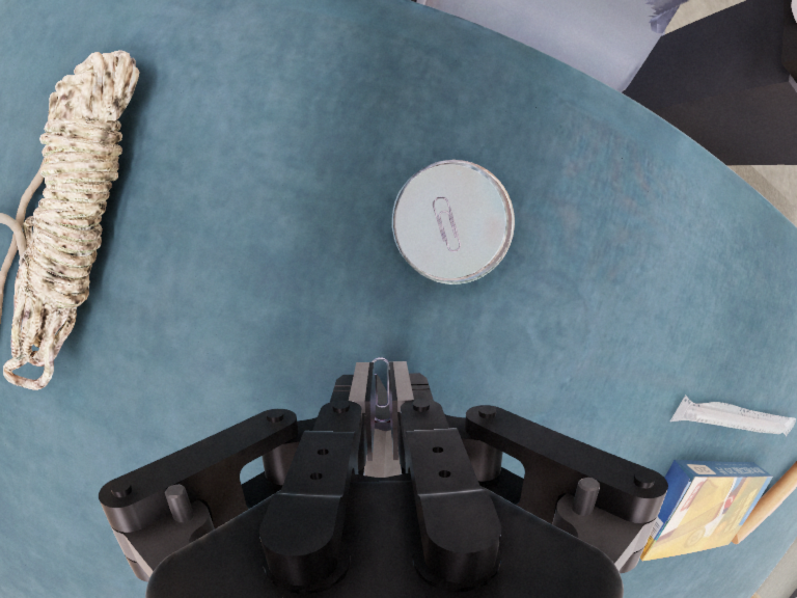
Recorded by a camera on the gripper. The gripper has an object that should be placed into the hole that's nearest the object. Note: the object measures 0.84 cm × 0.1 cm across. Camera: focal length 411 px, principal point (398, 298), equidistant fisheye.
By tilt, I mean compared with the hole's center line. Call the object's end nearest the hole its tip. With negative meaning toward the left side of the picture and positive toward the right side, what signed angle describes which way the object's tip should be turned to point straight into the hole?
-4.1°
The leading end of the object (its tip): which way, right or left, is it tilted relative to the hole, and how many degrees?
Right, 4.1°
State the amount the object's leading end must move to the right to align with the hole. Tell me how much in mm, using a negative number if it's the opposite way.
0.5
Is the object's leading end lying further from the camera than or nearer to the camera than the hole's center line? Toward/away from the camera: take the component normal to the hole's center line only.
nearer
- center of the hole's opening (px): (384, 420)
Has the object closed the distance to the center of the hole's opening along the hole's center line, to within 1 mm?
yes
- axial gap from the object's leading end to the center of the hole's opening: 0.1 mm
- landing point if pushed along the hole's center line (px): (383, 422)
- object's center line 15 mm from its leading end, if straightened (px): (384, 389)
